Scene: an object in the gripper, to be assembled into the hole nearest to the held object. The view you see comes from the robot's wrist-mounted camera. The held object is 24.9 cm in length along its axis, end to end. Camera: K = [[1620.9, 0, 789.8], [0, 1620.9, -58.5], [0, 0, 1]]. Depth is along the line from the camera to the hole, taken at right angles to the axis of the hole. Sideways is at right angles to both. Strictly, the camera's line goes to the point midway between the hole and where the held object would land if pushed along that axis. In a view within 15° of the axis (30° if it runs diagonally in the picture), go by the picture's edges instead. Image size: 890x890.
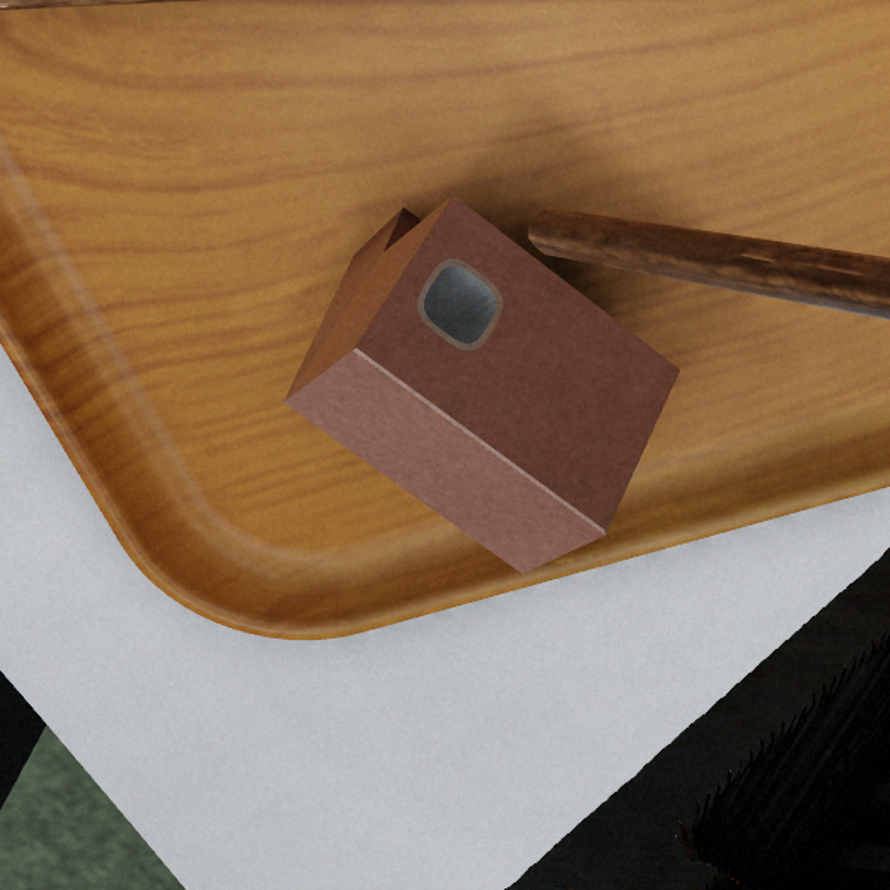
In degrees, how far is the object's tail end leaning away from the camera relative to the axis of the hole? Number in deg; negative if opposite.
-16
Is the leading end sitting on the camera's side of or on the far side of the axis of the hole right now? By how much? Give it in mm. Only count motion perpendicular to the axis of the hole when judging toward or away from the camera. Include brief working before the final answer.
Leading end at (545, 230), hole at (460, 304)
Gap along the axis ≈ 31.4 mm
Pushed straight in, it lands at (448, 302)
Its miss has a component of 9.0 px towards the camera
Scale that way ≈ 5.49 px/mm
Offset = 9.0 / 5.49 = 1.6 mm
So: Camera's side, 1.6 mm
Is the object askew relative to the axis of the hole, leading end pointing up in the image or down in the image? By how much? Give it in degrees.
Up, 20°
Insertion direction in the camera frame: [-0.59, 0.48, 0.65]
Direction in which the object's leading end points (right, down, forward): [-0.59, 0.06, 0.80]
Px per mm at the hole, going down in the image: 6.3
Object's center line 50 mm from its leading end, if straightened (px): (741, 87)
